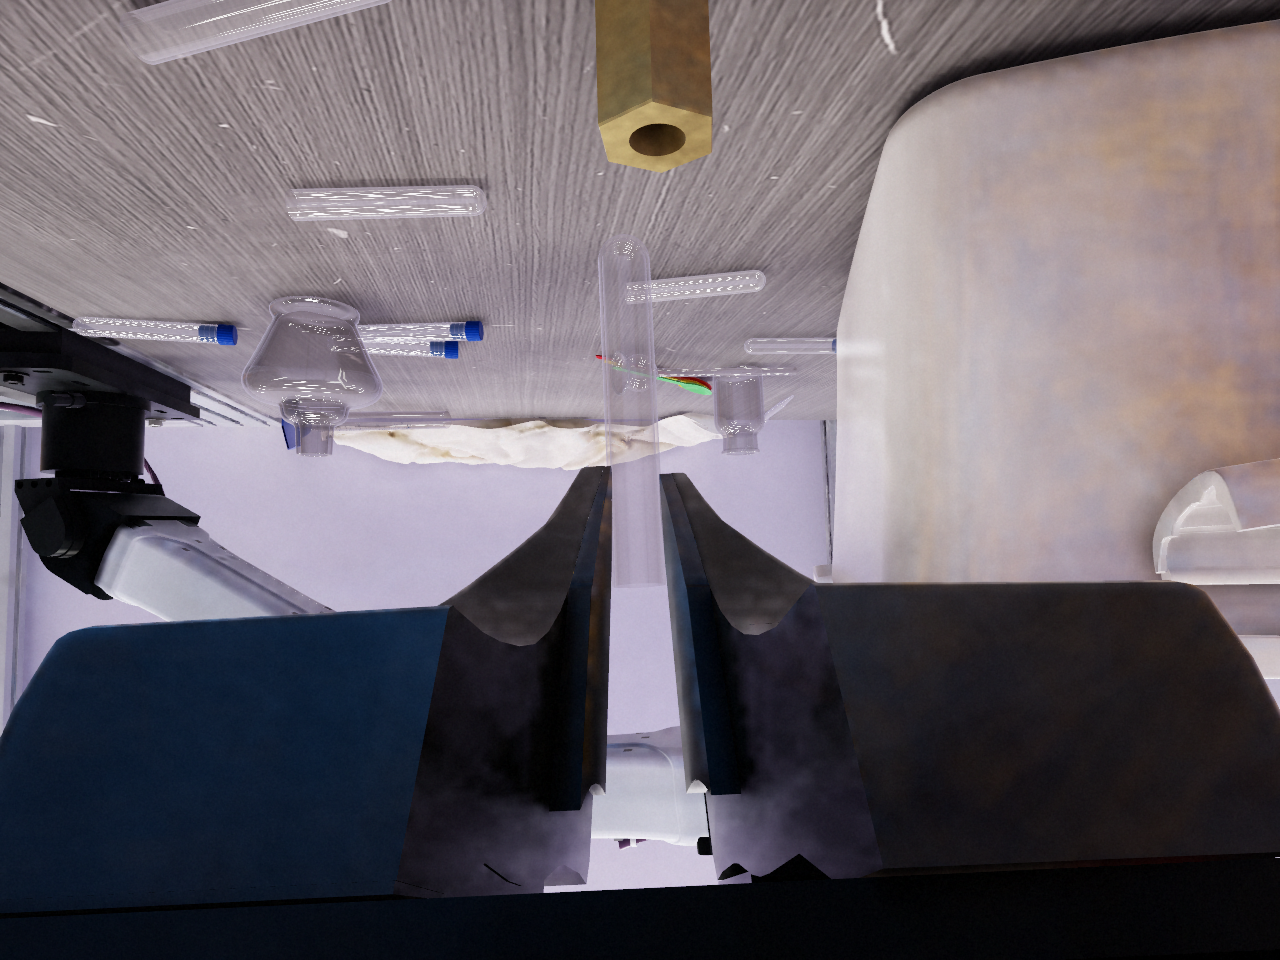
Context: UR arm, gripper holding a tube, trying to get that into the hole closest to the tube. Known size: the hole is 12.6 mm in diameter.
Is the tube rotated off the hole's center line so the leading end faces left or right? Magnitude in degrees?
left, 1 degree
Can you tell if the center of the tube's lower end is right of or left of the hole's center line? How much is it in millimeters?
left, 8.4 mm
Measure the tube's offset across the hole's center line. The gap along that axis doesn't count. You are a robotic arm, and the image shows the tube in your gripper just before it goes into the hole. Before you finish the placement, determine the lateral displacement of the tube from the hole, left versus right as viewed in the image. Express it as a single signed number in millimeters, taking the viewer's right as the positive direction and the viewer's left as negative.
-8.4 mm
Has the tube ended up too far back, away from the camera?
Yes
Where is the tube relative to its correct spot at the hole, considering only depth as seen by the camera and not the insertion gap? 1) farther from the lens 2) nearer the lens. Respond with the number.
1
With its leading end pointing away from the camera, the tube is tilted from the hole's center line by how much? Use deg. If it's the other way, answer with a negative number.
0
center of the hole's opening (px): [657, 140]
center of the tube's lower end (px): [622, 236]
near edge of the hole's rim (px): [657, 123]
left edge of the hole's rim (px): [628, 141]
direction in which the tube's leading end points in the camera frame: [-0.05, -1.00, 0.07]
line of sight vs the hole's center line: 59 degrees
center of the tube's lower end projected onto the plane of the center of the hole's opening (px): [620, 151]
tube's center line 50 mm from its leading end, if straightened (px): [628, 456]
